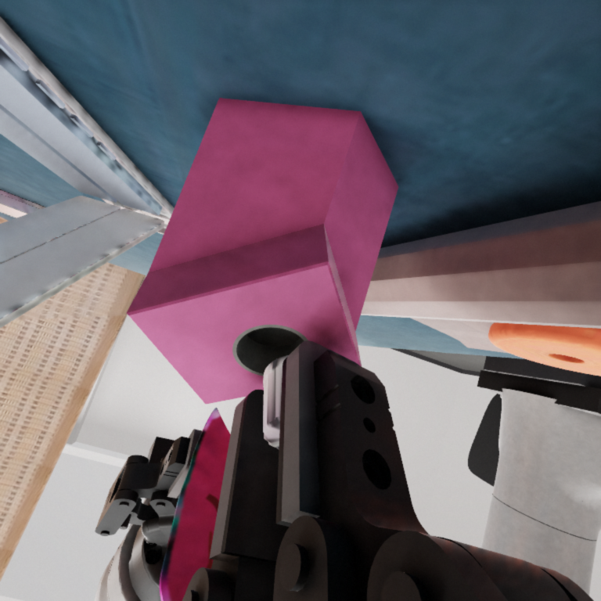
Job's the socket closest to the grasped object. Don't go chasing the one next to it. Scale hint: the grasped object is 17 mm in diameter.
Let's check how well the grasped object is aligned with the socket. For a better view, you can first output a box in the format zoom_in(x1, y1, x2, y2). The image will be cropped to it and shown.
zoom_in(200, 270, 420, 490)
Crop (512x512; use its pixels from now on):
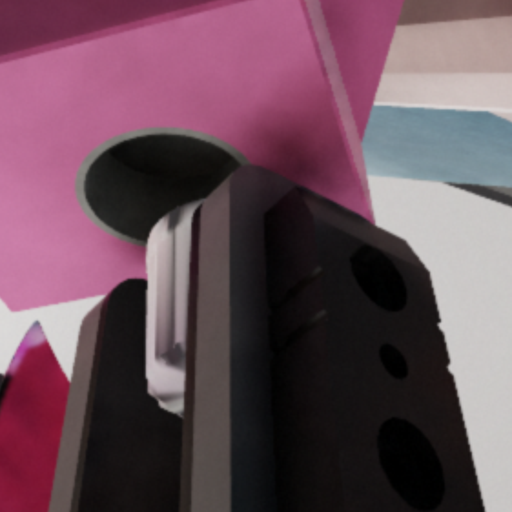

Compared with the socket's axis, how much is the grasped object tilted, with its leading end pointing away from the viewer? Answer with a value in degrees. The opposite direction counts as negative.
5

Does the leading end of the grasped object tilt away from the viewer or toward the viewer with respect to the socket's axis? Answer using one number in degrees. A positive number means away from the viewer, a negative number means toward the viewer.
5

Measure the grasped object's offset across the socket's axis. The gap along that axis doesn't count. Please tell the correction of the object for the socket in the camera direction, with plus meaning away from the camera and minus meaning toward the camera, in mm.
-5.9 mm

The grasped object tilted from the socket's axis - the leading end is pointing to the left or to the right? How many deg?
Left, 1°
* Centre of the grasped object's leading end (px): [219, 249]
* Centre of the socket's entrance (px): [168, 192]
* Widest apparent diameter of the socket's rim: 167 px
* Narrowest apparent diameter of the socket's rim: 110 px
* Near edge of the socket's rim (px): [168, 133]
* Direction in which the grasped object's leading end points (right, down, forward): [-0.03, -0.59, 0.81]
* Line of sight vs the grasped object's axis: 49°
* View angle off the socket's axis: 49°
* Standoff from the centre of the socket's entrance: 3.4 mm
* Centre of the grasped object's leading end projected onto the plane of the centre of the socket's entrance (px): [219, 226]
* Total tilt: 5°
